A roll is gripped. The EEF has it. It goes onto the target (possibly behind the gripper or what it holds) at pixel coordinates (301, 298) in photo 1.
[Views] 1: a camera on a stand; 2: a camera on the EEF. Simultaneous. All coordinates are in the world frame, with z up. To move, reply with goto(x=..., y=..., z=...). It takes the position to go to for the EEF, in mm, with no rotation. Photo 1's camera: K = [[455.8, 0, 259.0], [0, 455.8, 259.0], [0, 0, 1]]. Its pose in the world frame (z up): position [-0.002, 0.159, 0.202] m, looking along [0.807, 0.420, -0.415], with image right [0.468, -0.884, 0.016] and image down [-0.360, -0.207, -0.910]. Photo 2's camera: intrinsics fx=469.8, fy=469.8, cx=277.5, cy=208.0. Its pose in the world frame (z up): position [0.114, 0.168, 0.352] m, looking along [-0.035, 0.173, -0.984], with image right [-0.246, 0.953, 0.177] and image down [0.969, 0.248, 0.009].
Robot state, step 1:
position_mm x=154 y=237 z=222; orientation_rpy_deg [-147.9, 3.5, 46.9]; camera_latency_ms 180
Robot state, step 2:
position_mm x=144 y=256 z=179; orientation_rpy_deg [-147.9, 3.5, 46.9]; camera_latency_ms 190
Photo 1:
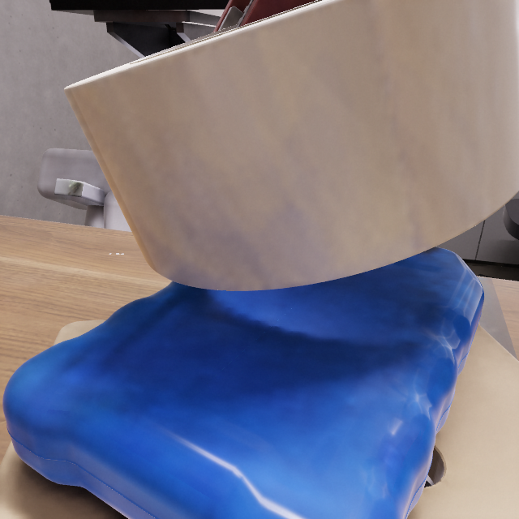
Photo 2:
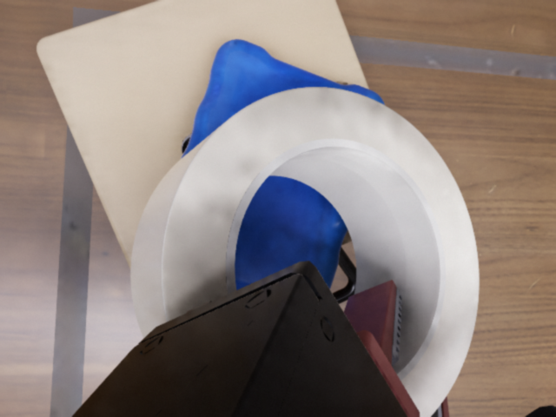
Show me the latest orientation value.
[-147.9, 3.5, 46.9]

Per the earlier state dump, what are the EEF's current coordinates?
x=144 y=256 z=179

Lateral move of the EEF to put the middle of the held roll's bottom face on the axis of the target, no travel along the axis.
goto(x=115, y=249, z=179)

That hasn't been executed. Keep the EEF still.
goto(x=144, y=256, z=179)

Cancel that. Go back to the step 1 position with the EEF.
goto(x=154, y=237, z=222)
